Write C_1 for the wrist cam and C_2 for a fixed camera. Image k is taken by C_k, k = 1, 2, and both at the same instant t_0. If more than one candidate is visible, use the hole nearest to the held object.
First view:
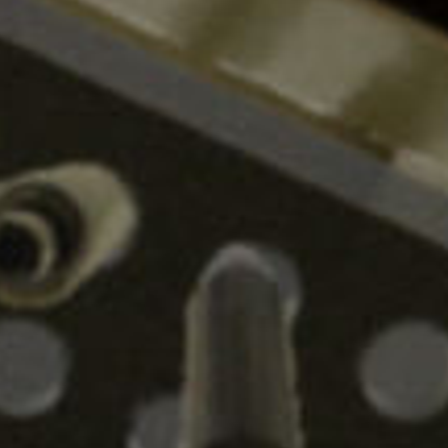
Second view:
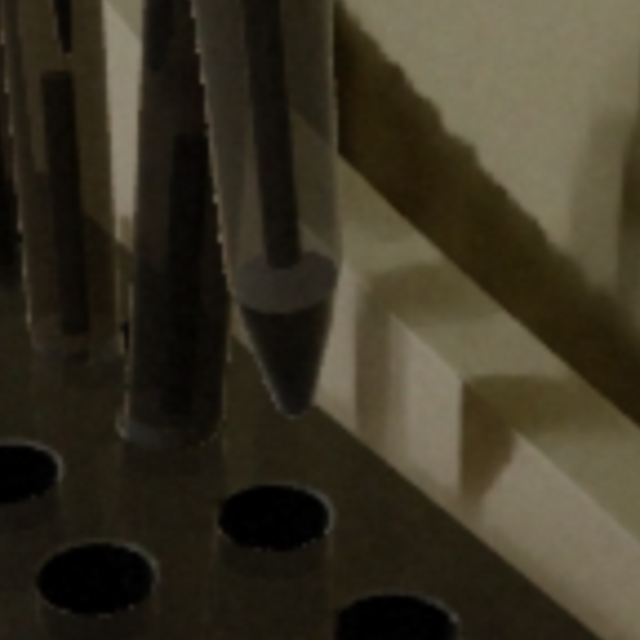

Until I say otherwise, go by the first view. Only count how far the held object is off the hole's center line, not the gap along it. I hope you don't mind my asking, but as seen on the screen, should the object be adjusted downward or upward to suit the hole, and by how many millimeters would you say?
Downward, 6.0 mm
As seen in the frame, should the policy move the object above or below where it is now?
Below
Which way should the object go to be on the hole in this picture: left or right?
right
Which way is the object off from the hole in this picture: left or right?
left
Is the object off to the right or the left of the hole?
It's off to the left.
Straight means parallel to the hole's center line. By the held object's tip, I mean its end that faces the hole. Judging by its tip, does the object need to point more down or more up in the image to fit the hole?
down
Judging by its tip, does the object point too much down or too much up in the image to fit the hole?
up
